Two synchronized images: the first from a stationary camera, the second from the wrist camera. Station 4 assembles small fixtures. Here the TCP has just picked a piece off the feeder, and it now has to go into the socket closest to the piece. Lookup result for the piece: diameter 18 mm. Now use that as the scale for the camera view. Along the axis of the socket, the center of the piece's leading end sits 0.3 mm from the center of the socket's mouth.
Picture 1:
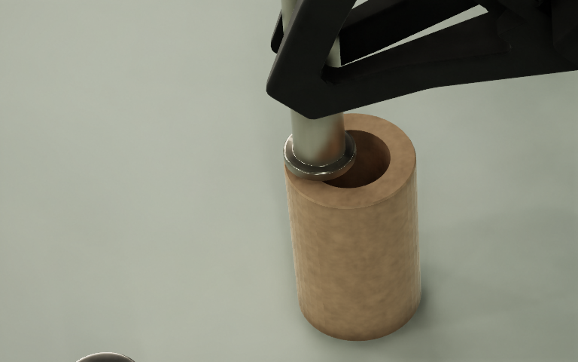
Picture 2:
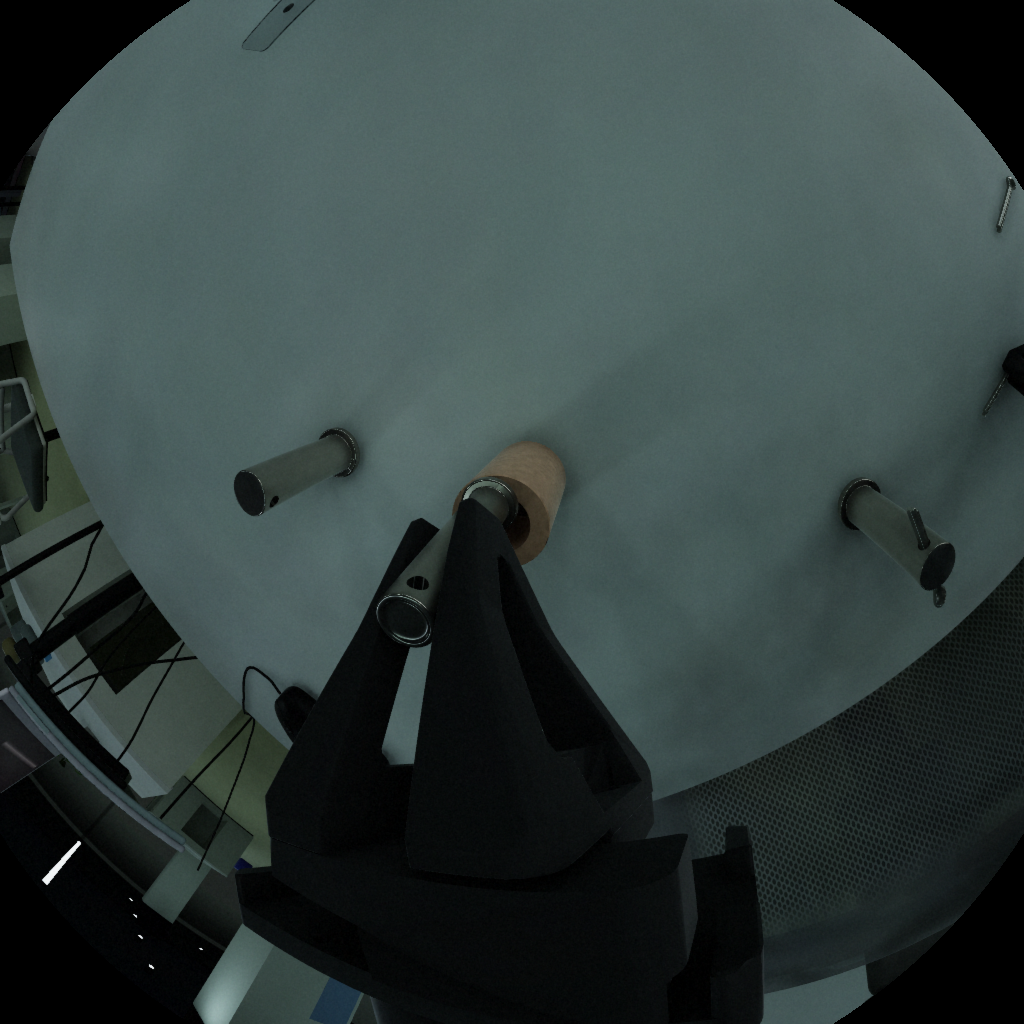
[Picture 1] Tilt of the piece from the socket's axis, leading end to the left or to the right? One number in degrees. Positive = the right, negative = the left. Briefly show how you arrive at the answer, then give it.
Leading end at (320, 156)
10 mm back along its center line: (317, 127)
If it were straight, that would be at (317, 127)
The difference has a component of 0.5 px to the right
At about 4.12 px/mm, that's 0.5 / 4.12 = 0.1 mm
Its back end leans asin(0.1 / 10) = 1° that way, so its leading end points to the left
So: -1
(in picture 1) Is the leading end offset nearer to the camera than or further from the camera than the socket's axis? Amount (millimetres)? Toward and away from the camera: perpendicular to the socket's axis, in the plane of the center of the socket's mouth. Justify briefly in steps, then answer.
Picture 1: leading end at (320, 156), socket at (349, 158)
Picture 2: leading end at (490, 503), socket at (499, 523)
Let g be the gap along the axis, d the offset away from picture 1's camera, and s the offset to the right in picture 1
s ≈ -7.2 mm
In picture 1 it looks 1.2 mm out along the axis: 0.7 g + 0.71 d + 0.01 s = 1.2
In picture 2 it looks -4.0 mm out along the axis: 0.46 g - 0.78 d + 0.42 s = -4.0
Solving: g = 0.3 mm, d = 1.5 mm
So: Further, 1.5 mm
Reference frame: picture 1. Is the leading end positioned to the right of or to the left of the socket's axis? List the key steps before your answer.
Leading end at (320, 156), socket at (349, 158)
Gap along the axis ≈ 0.3 mm
Pushed straight in, it lands at (320, 156)
Its miss has a component of 29.4 px to the left
Scale that way ≈ 4.06 px/mm
Offset = 29.4 / 4.06 = 7.2 mm
So: Left
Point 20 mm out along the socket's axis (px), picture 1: (345, 99)
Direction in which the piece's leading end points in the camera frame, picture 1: [0.06, 0.69, 0.72]
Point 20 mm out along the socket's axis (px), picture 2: (481, 551)
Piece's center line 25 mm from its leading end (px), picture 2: (465, 537)
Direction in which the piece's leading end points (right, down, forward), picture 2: [0.21, -0.37, 0.90]
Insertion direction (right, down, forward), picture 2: [0.22, -0.36, 0.91]
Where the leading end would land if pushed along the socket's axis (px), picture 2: (491, 503)
